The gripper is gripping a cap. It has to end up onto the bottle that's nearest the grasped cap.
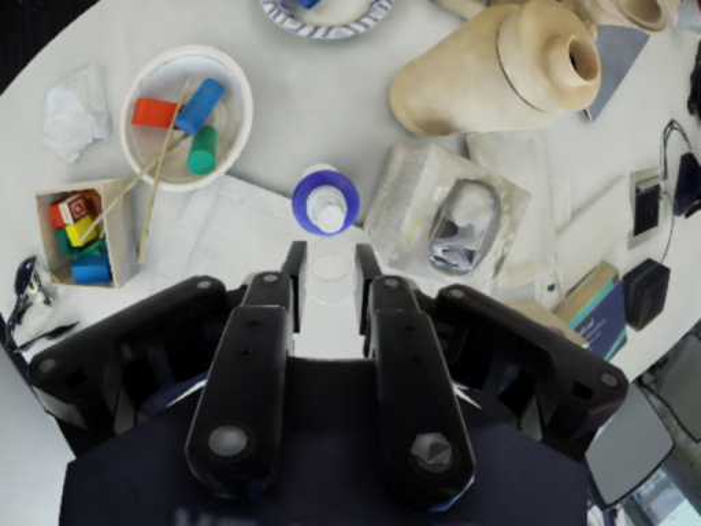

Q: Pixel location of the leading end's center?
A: (329, 259)
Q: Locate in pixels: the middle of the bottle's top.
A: (330, 219)
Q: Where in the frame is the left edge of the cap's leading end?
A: (306, 260)
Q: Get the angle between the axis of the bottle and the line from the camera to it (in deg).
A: 13
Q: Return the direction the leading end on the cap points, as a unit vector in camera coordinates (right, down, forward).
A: [-0.07, -0.22, 0.97]
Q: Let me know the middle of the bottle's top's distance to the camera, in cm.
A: 17.8 cm
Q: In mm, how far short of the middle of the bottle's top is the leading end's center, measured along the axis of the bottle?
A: Hard to tell when looking along the axis: probably 17 to 36 mm. A look from the side would help.
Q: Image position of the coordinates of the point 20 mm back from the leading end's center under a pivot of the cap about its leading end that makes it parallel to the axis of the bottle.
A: (332, 274)
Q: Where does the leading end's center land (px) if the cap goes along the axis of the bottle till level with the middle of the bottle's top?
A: (327, 243)
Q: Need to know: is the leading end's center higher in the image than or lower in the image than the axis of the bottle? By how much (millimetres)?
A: 14.1 mm lower
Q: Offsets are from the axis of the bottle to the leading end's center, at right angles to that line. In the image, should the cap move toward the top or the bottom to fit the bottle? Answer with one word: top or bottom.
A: top
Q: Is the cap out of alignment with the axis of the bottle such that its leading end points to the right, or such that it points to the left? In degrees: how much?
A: 3° right
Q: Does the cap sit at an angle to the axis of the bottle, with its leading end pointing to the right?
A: yes
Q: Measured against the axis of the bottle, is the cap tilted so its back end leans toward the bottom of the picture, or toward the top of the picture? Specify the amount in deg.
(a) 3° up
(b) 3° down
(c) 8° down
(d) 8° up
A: d
